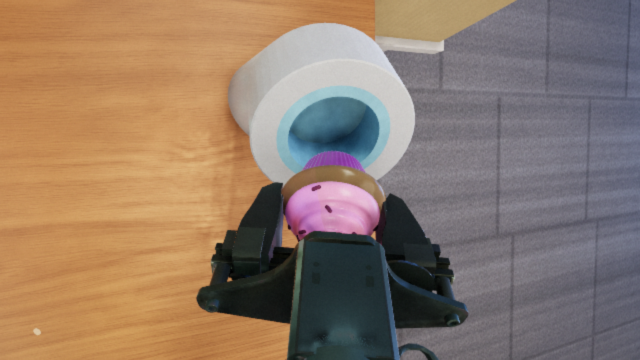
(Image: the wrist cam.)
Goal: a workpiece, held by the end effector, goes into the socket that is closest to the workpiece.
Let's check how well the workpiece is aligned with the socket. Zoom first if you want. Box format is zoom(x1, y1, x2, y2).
zoom(170, 40, 420, 290)
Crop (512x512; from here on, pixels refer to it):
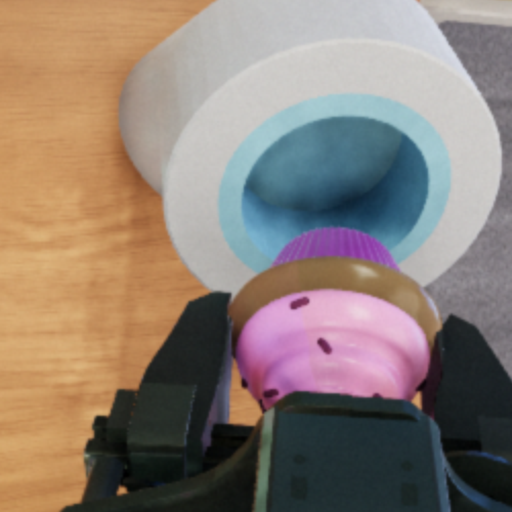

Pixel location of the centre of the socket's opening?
(336, 200)

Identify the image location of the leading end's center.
(335, 268)

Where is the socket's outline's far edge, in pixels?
(355, 267)

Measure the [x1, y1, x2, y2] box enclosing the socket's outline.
[241, 115, 429, 271]

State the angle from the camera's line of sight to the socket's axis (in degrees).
38

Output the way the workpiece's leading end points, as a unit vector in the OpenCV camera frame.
[0.04, -0.72, 0.70]

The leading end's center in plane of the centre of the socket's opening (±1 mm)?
no

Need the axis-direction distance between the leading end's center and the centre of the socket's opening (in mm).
23.0

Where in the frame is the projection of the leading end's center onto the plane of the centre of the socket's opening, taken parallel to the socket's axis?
(319, 214)

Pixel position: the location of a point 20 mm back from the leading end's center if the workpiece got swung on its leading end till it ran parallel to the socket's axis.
(350, 322)

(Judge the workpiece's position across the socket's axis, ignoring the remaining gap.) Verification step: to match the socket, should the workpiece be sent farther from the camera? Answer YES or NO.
NO

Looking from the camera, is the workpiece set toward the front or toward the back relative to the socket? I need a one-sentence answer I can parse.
It is set toward the back.

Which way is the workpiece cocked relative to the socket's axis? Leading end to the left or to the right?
right

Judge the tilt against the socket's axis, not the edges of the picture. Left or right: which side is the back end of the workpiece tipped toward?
Left

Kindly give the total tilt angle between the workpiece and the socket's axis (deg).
12

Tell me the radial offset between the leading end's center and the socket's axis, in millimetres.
6.3
